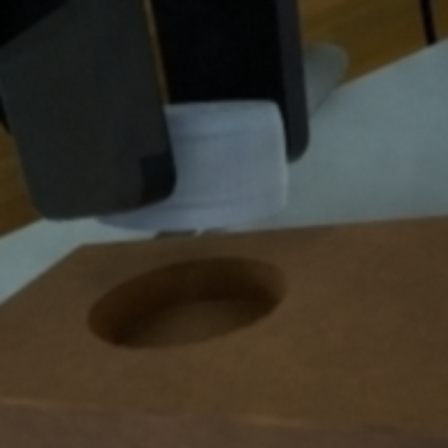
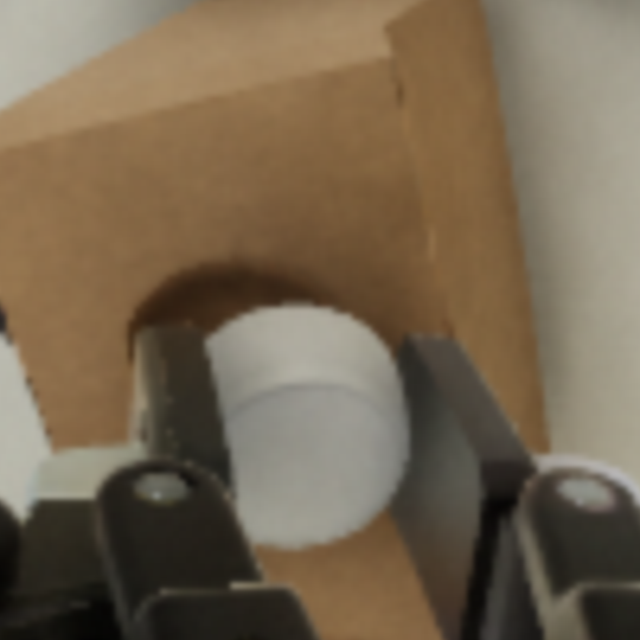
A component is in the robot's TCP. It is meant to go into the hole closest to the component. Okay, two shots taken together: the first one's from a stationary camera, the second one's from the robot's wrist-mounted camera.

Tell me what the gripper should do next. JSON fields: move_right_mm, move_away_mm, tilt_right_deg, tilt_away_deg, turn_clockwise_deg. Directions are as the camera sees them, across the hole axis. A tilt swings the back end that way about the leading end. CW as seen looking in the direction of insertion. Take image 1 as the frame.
{"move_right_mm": -3.0, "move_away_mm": -5.5, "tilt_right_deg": -8, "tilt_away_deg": -2, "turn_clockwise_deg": 0}
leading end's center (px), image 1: [188, 206]
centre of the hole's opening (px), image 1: [185, 296]
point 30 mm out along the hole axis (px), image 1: [138, 74]
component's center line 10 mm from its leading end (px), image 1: [184, 132]
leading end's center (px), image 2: [287, 402]
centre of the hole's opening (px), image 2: [237, 364]
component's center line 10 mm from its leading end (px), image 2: [298, 451]
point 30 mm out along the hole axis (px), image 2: [235, 492]
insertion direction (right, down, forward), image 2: [0.11, -0.53, 0.84]
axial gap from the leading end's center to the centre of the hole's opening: 11.6 mm
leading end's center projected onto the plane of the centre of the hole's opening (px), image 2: [284, 357]
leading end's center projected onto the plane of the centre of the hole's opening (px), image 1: [201, 279]
